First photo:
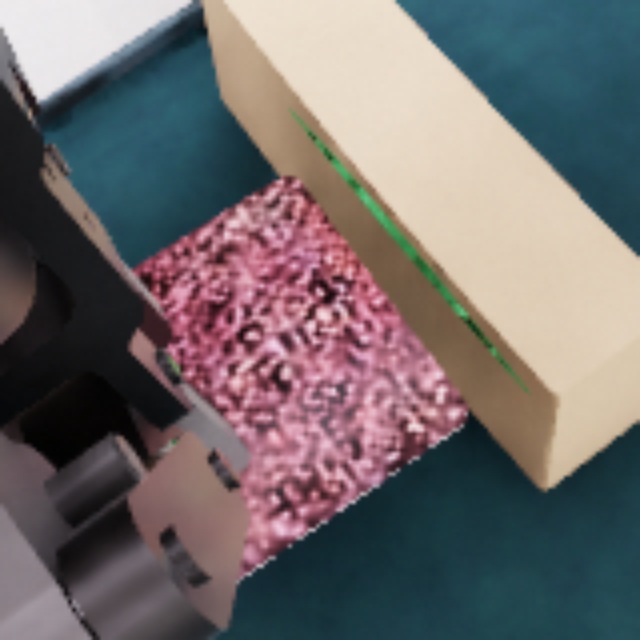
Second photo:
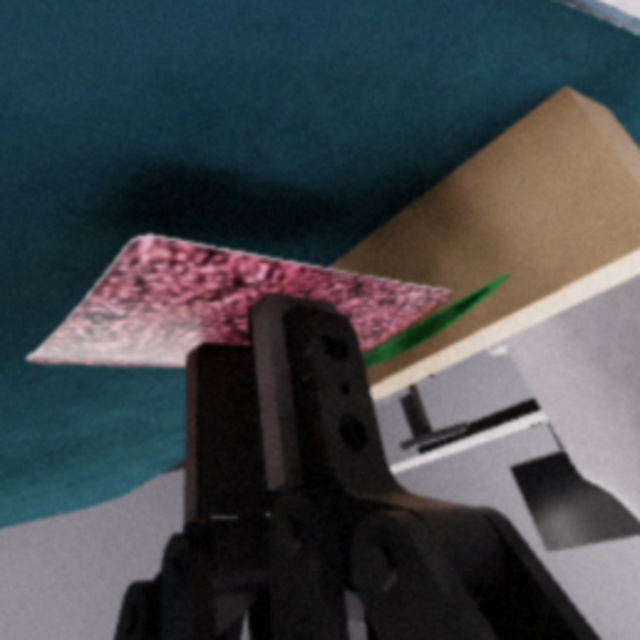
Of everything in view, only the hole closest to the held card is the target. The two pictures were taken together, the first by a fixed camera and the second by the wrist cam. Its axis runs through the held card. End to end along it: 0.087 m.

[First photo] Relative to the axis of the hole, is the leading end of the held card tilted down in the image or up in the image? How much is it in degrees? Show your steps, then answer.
Leading end at [376, 284]
30 mm back along its center line: [227, 382]
If it were straight, that would be at [226, 379]
The difference has a component of 2.5 px down in the image
At about 6.3 px/mm, that's 2.5 / 6.3 = 0.4 mm
Its tail end leans asin(0.4 / 30) = 1° that way, so its leading end points up in the image
Answer: up, 1°
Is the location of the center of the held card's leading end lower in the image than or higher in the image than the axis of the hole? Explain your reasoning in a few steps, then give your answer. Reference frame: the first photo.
Leading end at [376, 284], hole at [397, 235]
Gap along the axis ≈ 7.7 mm
Pushed straight in, it lands at [412, 261]
Its miss has a component of 29.9 px down in the image
Scale that way ≈ 5.96 px/mm
Offset = 29.9 / 5.96 = 5.0 mm
Answer: lower
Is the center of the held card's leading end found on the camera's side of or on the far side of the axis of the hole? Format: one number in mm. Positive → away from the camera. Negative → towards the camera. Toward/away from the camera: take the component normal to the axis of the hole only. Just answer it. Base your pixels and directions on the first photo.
0.0
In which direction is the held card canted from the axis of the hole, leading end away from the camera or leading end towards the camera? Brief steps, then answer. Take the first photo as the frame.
If it were straight, the held card would be seen about 75° from end-on
It's seen about 82° from end-on
Its tail end leans 82 - 75 = 7° away from the camera, so its leading end points towards the camera
Answer: towards
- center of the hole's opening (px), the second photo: [410, 338]
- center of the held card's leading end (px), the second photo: [380, 338]
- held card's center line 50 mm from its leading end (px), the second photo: [235, 326]
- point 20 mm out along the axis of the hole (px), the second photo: [363, 343]
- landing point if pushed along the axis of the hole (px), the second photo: [397, 336]
